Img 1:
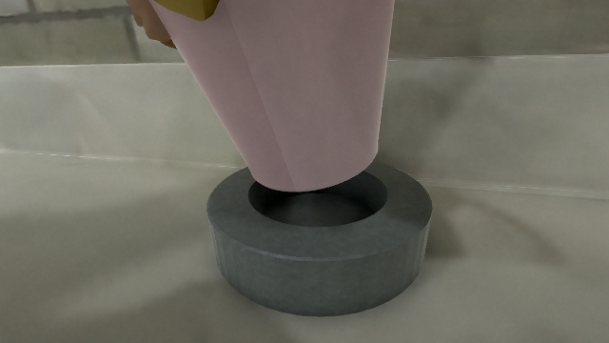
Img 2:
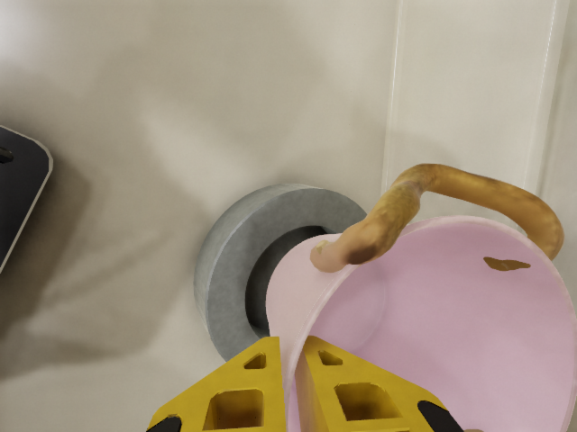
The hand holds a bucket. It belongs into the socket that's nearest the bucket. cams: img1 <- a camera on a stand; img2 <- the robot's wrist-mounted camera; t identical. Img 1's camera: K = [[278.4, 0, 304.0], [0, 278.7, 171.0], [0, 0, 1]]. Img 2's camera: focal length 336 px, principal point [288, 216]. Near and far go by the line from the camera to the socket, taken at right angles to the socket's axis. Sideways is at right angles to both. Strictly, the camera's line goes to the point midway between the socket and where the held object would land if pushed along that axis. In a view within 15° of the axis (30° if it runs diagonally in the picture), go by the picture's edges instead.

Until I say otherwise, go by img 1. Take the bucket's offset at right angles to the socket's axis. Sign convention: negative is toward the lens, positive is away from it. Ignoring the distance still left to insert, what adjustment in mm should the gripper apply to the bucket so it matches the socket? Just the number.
-2

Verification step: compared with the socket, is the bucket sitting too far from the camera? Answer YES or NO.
YES

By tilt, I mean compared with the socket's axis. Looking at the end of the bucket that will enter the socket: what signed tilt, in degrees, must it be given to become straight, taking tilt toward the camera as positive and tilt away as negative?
9°
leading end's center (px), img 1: [312, 153]
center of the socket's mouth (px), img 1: [317, 188]
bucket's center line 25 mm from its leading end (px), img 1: [303, 110]
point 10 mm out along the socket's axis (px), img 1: [317, 171]
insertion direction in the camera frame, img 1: [0.03, 0.92, 0.39]
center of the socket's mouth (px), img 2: [306, 289]
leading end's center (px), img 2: [328, 297]
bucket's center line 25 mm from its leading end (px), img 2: [348, 313]
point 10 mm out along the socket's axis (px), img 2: [315, 295]
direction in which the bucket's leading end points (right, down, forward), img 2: [-0.27, -0.06, 0.96]
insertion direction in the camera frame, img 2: [-0.46, -0.19, 0.87]
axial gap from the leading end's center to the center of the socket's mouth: 20 mm
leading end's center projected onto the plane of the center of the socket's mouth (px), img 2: [309, 284]
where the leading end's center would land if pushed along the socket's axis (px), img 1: [313, 186]
